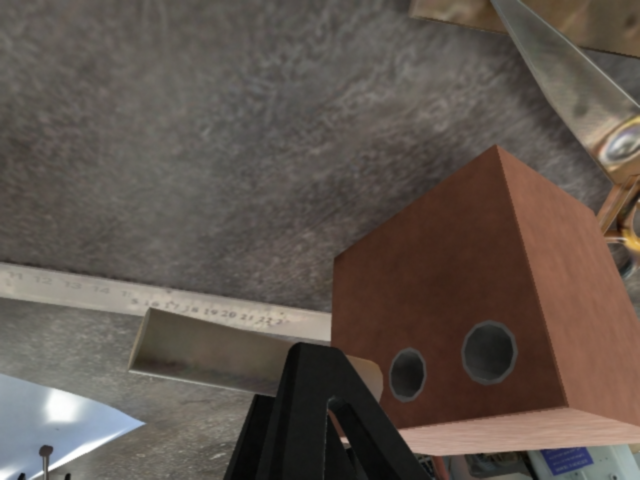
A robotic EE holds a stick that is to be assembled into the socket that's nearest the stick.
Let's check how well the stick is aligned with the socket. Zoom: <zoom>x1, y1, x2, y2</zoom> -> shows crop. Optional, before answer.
<zoom>160, 140, 500, 480</zoom>
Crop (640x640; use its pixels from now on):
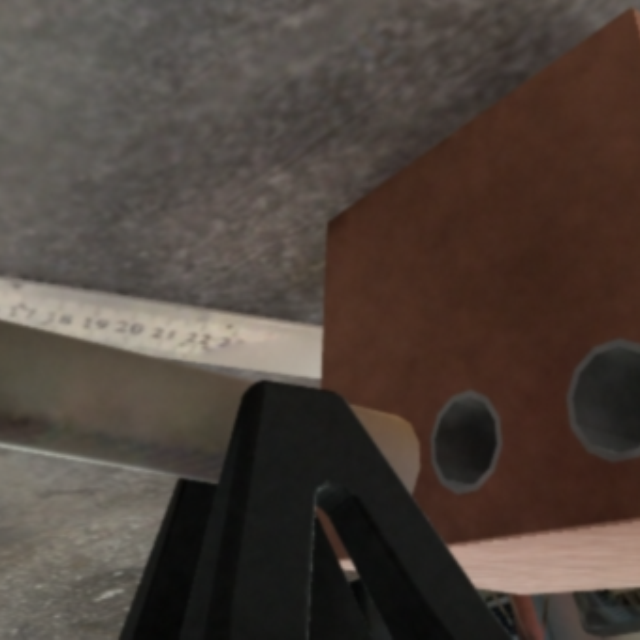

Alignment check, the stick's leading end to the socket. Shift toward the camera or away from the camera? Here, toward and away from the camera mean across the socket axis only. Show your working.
Leading end at [390, 463], socket at [464, 441]
Gap along the axis ≈ 17.9 mm
Pushed straight in, it lands at [478, 483]
Its miss has a component of 19.9 px toward the camera
Scale that way ≈ 4.36 px/mm
Offset = 19.9 / 4.36 = 4.6 mm
Answer: away

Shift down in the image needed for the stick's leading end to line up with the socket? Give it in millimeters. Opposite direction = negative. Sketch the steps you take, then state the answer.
Leading end at [390, 463], socket at [464, 441]
Gap along the axis ≈ 17.9 mm
Pushed straight in, it lands at [478, 483]
Its miss has a component of 37.5 px down in the image
Scale that way ≈ 6.38 px/mm
Offset = 37.5 / 6.38 = 5.9 mm
Answer: -5.9

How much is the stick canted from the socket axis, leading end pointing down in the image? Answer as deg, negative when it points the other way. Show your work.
Leading end at [390, 463]
50 mm back along its center line: [63, 396]
If it were straight, that would be at [66, 390]
The difference has a component of 7.2 px down in the image
At about 8.74 px/mm, that's 7.2 / 8.74 = 0.8 mm
Its back end leans asin(0.8 / 50) = 1° that way, so its leading end points up in the image
Answer: -1
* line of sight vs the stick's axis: 53°
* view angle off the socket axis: 47°
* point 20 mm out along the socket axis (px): [369, 417]
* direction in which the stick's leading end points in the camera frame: [0.85, 0.32, 0.43]
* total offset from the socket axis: 7.4 mm
